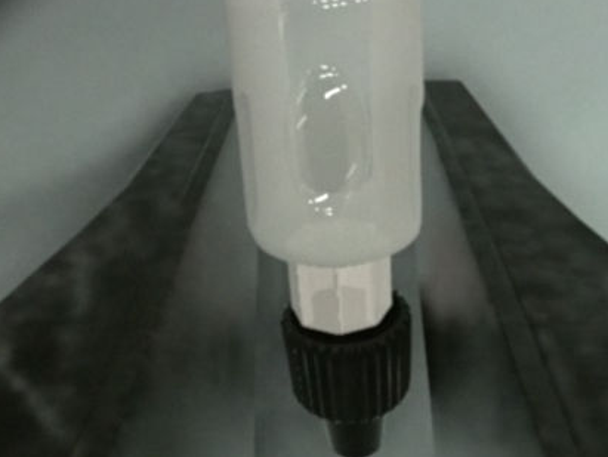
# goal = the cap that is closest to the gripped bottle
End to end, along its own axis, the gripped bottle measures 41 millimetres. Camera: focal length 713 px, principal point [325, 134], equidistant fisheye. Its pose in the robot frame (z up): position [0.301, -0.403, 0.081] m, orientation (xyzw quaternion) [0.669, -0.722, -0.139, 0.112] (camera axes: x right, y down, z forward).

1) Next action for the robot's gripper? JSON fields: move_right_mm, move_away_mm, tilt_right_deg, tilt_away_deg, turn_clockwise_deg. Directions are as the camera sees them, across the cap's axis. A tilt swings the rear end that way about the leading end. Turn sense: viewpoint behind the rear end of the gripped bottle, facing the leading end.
{"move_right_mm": 0.4, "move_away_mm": -0.4, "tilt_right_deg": -1, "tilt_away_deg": -1, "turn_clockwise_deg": 0}
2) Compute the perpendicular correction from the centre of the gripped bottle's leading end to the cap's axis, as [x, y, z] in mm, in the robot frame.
[0.0, -0.4, 0.4]
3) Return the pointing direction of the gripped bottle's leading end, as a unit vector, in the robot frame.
[-1.00, 0.02, 0.02]
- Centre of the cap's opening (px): [345, 311]
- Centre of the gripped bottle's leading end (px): [341, 305]
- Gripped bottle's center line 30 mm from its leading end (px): [326, 68]
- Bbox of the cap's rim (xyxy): [290, 282, 400, 344]
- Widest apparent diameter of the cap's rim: 111 px
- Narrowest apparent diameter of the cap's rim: 62 px
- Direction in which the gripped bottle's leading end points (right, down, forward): [0.06, 0.94, 0.33]
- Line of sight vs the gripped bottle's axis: 57°
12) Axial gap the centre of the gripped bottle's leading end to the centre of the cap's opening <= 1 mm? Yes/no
Yes
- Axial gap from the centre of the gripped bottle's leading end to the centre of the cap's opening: 0.07 cm
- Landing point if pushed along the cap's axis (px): [341, 309]
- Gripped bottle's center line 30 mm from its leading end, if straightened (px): [321, 69]
